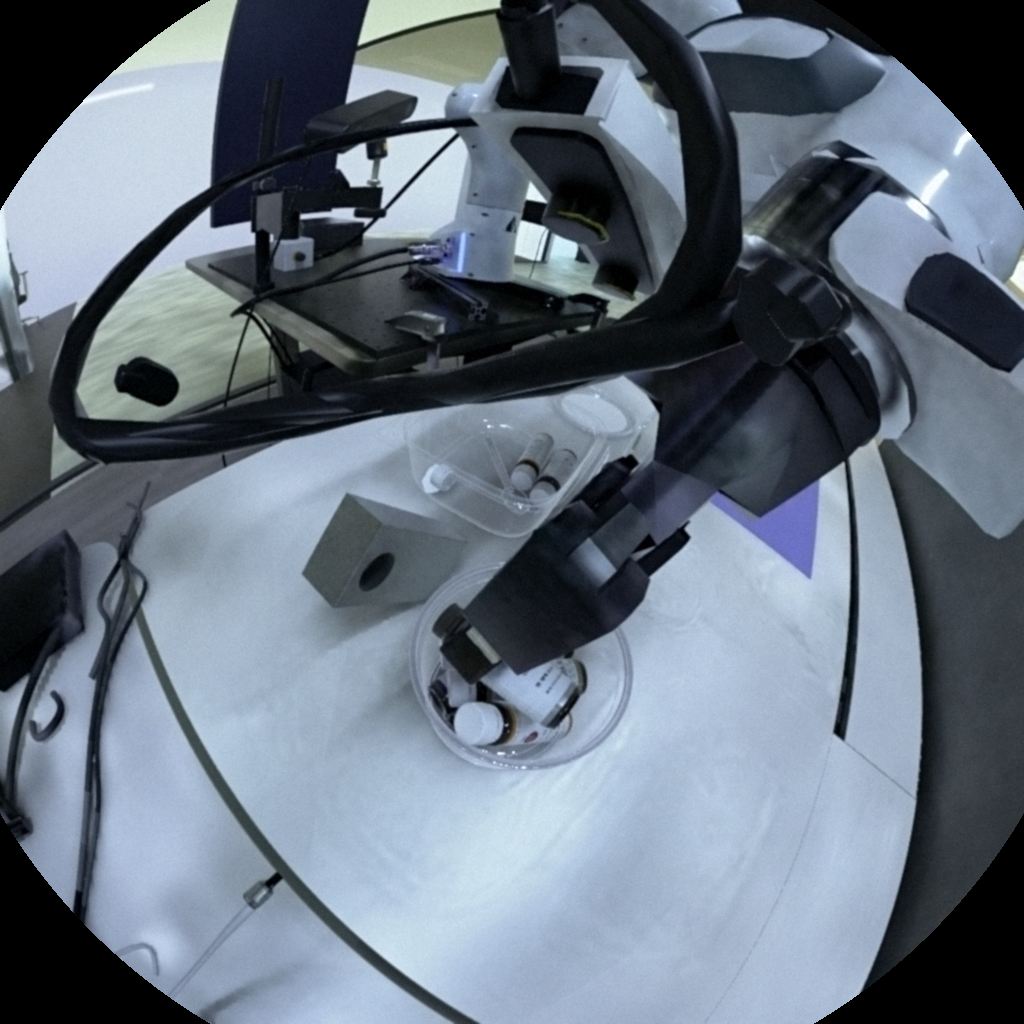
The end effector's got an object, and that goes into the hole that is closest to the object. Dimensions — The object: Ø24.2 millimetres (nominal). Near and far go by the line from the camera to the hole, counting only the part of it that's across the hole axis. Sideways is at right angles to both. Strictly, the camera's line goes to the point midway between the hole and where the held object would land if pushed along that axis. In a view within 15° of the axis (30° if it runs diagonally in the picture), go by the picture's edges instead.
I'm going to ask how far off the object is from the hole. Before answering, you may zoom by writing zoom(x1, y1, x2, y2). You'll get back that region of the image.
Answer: zoom(320, 480, 600, 760)
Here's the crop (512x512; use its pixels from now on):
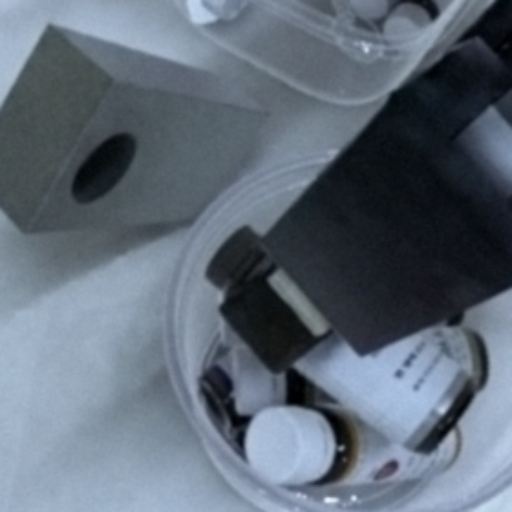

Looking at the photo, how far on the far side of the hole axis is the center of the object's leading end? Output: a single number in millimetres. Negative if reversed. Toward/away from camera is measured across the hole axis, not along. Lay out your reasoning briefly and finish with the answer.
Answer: Leading end at (228, 252), hole at (104, 168)
Gap along the axis ≈ 44.8 mm
Pushed straight in, it lands at (108, 150)
Its miss has a component of 9.0 px nearer to the camera
Scale that way ≈ 1.66 px/mm
Offset = 9.0 / 1.66 = 5.4 mm
Final answer: -5.4

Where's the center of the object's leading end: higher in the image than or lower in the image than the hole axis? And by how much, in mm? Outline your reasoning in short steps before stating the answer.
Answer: Leading end at (228, 252), hole at (104, 168)
Gap along the axis ≈ 44.8 mm
Pushed straight in, it lands at (108, 150)
Its miss has a component of 16.3 px toward the top of the picture
Scale that way ≈ 3.55 px/mm
Offset = 16.3 / 3.55 = 4.6 mm
Final answer: 4.6 mm higher

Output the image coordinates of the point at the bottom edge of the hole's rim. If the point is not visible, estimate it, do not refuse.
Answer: (75, 202)

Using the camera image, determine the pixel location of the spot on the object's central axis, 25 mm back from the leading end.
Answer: (304, 313)

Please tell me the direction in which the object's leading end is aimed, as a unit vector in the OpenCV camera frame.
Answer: [-0.79, -0.53, 0.30]

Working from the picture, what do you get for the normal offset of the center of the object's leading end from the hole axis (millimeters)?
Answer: 7.1
